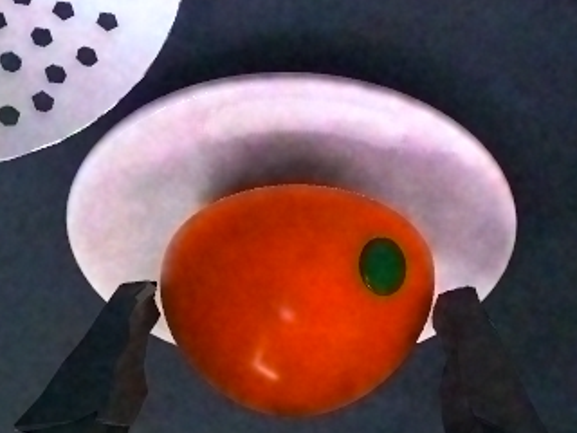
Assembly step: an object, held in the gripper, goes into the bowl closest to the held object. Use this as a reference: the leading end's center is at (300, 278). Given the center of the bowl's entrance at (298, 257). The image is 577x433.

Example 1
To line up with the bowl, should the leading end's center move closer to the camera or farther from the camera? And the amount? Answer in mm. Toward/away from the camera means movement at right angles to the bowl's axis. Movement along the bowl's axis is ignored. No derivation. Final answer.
4 mm farther
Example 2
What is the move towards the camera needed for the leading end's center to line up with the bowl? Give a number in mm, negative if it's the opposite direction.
-4
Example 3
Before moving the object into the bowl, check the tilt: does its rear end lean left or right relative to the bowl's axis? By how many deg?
0 degrees
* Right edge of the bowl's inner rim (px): (491, 261)
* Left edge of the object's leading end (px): (162, 275)
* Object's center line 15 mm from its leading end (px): (297, 340)
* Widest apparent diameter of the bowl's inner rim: 406 px
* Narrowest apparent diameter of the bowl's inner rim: 255 px
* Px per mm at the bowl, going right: 4.4
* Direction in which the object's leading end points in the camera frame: [-0.05, -0.65, 0.76]
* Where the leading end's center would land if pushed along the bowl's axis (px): (301, 247)
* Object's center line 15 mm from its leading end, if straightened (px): (298, 341)
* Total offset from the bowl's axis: 4 mm
